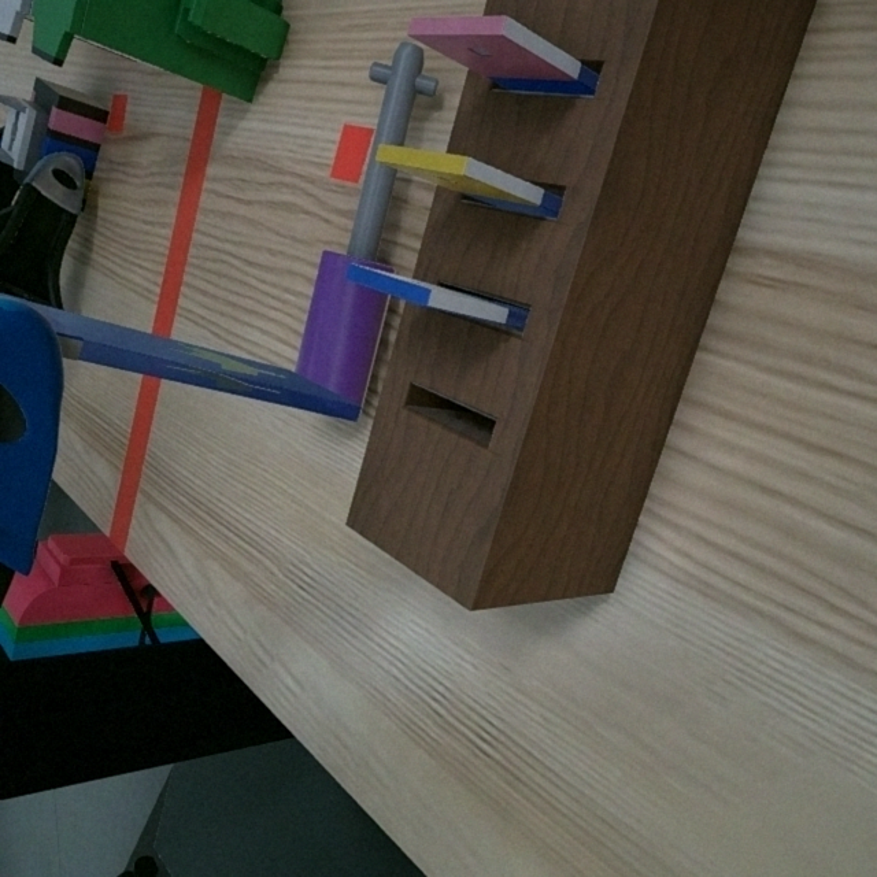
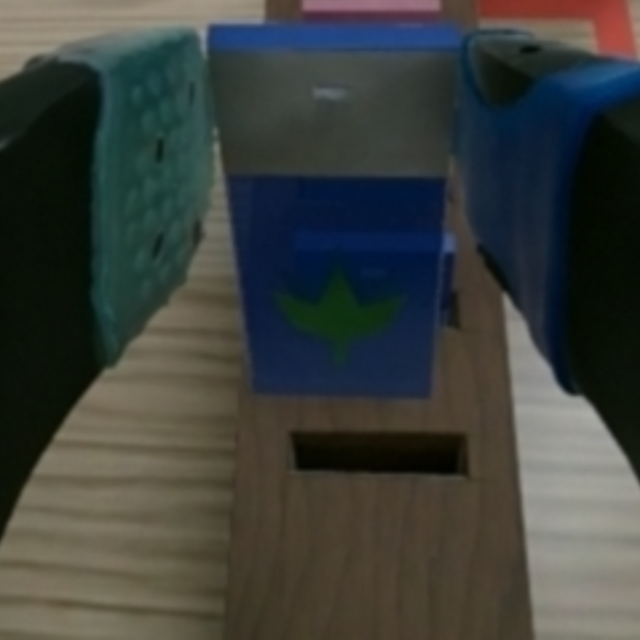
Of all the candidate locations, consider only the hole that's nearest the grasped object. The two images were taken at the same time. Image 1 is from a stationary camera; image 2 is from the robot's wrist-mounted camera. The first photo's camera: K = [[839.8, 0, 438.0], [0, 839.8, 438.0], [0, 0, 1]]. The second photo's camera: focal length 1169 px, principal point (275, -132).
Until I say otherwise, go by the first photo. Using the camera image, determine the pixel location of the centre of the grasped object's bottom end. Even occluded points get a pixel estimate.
(321, 394)

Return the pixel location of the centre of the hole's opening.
(445, 412)

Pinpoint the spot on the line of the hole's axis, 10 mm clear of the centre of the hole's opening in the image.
(412, 408)

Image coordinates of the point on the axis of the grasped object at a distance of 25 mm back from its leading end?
(213, 368)

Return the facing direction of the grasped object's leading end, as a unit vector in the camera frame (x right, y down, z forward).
[0.67, 0.15, 0.72]

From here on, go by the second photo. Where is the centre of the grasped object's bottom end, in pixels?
(341, 386)

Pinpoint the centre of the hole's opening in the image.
(375, 454)

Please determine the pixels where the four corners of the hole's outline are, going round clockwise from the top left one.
(288, 430), (464, 435), (466, 478), (286, 472)

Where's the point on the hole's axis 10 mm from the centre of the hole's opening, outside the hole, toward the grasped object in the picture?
(375, 432)

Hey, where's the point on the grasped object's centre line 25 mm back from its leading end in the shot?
(339, 295)

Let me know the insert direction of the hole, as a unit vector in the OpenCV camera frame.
[0.06, 0.69, 0.72]

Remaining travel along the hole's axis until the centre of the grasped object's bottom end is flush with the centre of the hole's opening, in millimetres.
30.3 mm

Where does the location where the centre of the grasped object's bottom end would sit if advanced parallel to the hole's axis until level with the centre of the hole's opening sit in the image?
(345, 456)

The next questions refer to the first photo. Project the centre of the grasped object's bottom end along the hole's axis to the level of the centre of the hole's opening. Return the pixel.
(430, 407)

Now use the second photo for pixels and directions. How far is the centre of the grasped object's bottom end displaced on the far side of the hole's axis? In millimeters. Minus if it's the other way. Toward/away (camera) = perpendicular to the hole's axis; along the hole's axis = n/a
-0.3

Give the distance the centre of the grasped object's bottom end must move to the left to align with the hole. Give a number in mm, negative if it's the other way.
-5.0

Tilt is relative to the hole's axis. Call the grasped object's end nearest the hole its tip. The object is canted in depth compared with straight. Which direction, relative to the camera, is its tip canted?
Toward the camera

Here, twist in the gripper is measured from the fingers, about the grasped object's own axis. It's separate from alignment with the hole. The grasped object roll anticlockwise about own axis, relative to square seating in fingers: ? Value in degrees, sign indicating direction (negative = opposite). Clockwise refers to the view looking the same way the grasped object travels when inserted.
-1

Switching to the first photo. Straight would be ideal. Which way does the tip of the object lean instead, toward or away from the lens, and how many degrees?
Away from the lens, 2°
